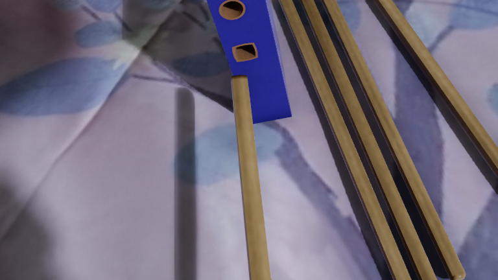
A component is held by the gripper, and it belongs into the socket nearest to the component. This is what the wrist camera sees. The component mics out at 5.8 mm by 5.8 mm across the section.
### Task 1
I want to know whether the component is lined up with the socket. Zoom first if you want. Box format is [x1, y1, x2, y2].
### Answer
[190, 30, 310, 150]
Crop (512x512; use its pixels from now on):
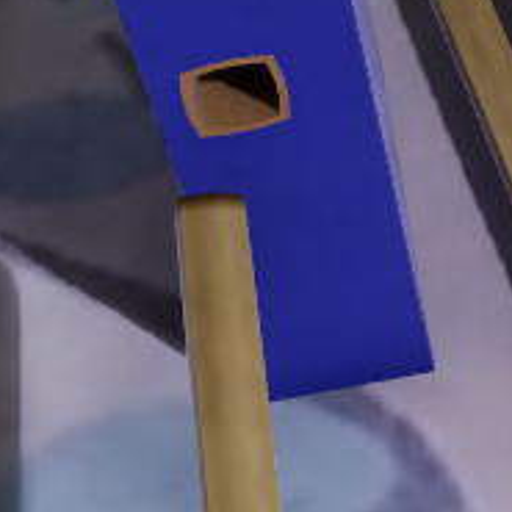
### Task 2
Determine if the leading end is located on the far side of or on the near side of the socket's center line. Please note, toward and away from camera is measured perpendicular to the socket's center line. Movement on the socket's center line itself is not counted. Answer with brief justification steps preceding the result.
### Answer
Leading end at (209, 210), socket at (235, 96)
Gap along the axis ≈ 8.9 mm
Pushed straight in, it lands at (200, 130)
Its miss has a component of 29.4 px to the far side
Scale that way ≈ 8.29 px/mm
Offset = 29.4 / 8.29 = 3.5 mm
So: Far side
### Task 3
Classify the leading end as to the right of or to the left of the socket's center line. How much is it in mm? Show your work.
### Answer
Leading end at (209, 210), socket at (235, 96)
Gap along the axis ≈ 8.9 mm
Pushed straight in, it lands at (200, 130)
Its miss has a component of 38.0 px left
Scale that way ≈ 11.95 px/mm
Offset = 38.0 / 11.95 = 3.2 mm
So: 3.2 mm left
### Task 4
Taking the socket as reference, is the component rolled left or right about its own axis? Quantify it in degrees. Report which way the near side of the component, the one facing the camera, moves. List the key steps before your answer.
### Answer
Across its leading end, its midline runs from (174, 212) to (245, 208)
Matched to the socket, that would run from (175, 217) to (244, 203)
So it's rolled about 13° right
So: 13 degrees right
